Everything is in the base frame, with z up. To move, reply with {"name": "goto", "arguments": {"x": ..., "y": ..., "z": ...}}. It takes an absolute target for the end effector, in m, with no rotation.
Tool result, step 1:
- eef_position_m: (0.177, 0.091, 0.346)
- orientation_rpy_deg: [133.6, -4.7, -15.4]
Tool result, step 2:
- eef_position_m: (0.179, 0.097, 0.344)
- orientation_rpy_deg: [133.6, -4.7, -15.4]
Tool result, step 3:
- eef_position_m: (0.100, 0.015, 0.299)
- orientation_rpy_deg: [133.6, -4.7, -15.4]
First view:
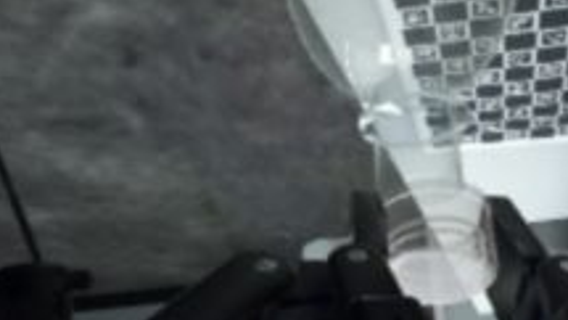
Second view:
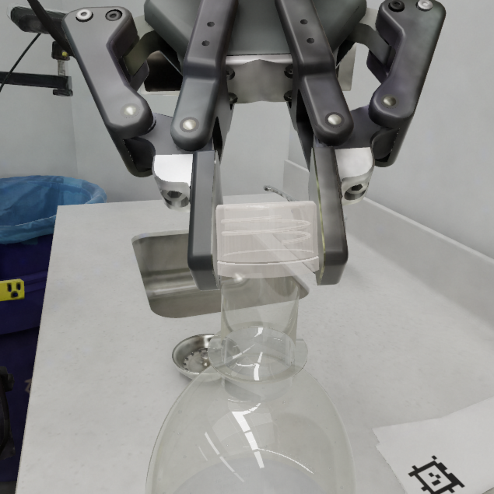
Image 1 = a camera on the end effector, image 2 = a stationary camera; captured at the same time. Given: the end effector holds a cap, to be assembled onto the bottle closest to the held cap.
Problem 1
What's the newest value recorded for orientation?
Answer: [133.6, -4.7, -15.4]

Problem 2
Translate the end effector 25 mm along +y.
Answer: {"name": "goto", "arguments": {"x": 0.100, "y": 0.040, "z": 0.299}}

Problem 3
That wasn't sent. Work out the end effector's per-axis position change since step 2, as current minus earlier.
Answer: (-0.079, -0.082, -0.045)
